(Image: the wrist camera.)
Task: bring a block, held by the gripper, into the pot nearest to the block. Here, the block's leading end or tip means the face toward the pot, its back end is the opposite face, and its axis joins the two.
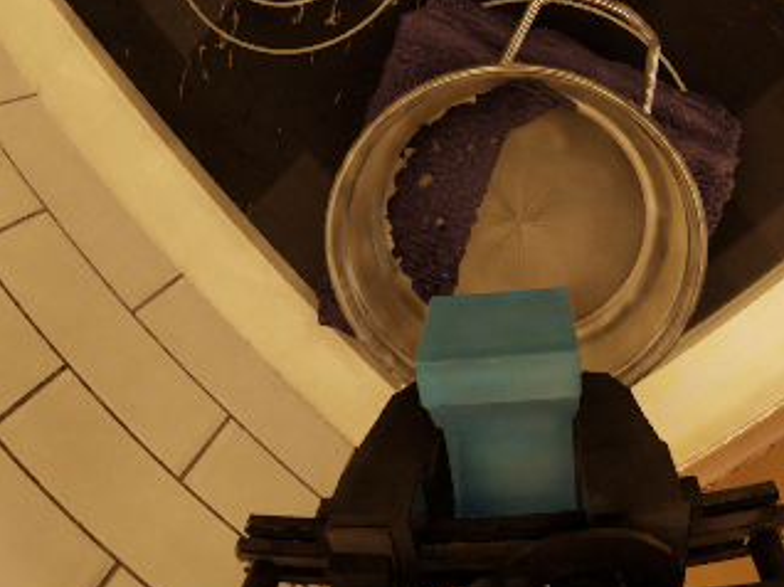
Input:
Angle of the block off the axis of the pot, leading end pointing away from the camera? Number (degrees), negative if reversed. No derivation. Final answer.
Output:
+1
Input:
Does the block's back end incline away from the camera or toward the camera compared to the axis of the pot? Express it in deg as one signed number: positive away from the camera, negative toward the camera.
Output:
-1
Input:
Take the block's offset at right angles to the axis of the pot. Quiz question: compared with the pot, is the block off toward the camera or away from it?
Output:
Away from it
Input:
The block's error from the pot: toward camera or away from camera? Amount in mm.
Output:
Away from camera, 26.3 mm.
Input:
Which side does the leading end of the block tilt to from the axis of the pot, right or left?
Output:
left
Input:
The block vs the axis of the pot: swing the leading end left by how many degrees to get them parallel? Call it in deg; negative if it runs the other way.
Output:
-4
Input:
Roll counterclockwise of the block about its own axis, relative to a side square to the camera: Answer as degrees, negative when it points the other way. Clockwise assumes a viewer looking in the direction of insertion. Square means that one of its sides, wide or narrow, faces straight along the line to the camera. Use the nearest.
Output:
+4
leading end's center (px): (509,410)
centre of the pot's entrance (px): (512,263)
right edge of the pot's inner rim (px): (696,286)
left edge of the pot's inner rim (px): (330,236)
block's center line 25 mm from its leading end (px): (509,481)
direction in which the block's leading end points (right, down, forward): [0.05, -0.27, 0.96]
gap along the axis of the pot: 24.9 mm
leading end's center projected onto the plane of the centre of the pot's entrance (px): (517,355)
